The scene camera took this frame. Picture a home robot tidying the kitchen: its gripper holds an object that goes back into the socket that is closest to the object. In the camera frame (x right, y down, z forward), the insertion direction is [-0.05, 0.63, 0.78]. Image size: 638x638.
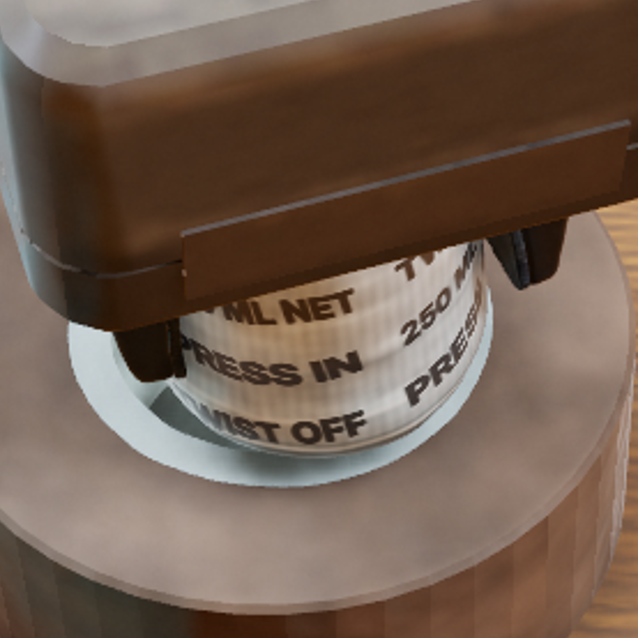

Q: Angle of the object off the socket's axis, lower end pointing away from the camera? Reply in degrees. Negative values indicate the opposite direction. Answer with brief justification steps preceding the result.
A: Lower end at [320, 330]
10 mm back along its center line: [314, 271]
If it were straight, that would be at [316, 262]
The difference has a component of 8.8 px nearer to the camera
At about 7.86 px/mm, that's 8.8 / 7.86 = 1.1 mm
Its rear end leans asin(1.1 / 10) = 6° that way, so its lower end points further from the camera
So: 6
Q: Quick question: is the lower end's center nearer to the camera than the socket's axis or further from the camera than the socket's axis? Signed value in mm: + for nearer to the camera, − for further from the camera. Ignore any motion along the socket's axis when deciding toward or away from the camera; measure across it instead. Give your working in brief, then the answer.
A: Lower end at [320, 330], socket at [282, 319]
Gap along the axis ≈ 3.1 mm
Pushed straight in, it lands at [321, 351]
Its miss has a component of 33.8 px nearer to the camera
Scale that way ≈ 7.69 px/mm
Offset = 33.8 / 7.69 = 4.4 mm
So: 4.4
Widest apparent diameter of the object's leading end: 321 px
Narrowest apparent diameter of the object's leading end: 261 px
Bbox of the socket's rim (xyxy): [110, 196, 452, 453]
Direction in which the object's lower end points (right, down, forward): [-0.04, 0.53, 0.84]
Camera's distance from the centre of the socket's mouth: 28.9 cm
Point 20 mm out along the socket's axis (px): [272, 180]
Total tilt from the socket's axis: 7°
